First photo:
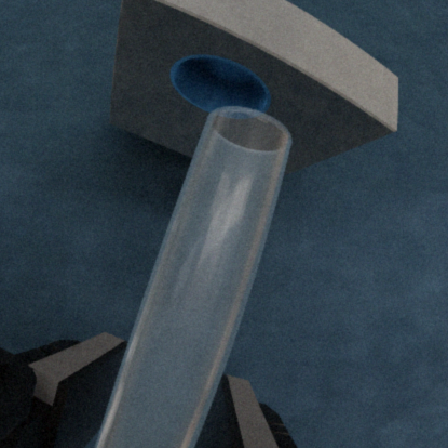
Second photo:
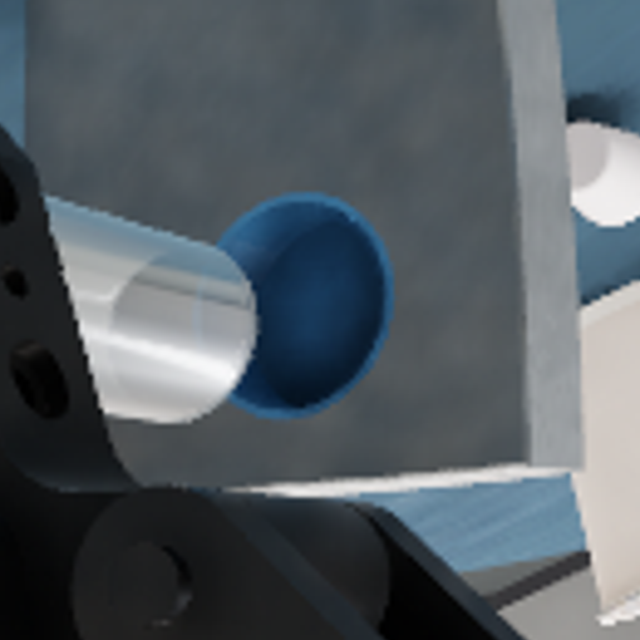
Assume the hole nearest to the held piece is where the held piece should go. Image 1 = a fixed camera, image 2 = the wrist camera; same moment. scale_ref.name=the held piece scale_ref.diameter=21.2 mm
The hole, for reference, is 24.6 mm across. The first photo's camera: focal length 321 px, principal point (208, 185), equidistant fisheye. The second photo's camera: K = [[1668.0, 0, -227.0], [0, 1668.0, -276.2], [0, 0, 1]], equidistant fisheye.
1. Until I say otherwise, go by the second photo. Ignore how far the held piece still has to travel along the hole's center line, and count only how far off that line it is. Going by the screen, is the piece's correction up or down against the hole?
The correction is up on the screen.
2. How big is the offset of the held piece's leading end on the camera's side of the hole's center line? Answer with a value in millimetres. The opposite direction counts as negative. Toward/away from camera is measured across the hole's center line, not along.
-8.3
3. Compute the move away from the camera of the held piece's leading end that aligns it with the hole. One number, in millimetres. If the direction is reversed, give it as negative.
-8.3
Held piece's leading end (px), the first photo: (249, 130)
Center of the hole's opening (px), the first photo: (219, 90)
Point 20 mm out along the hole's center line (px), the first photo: (193, 160)
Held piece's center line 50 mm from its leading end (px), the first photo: (181, 340)
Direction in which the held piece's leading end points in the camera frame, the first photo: [0.31, -0.91, 0.28]
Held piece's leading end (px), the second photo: (178, 332)
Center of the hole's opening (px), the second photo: (290, 305)
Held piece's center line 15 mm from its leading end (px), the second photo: (103, 315)
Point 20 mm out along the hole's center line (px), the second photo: (199, 281)
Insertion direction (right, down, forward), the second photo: [0.72, 0.39, 0.58]
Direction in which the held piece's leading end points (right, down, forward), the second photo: [0.71, 0.39, 0.58]
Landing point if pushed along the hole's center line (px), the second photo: (218, 341)
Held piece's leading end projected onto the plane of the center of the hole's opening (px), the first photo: (258, 101)
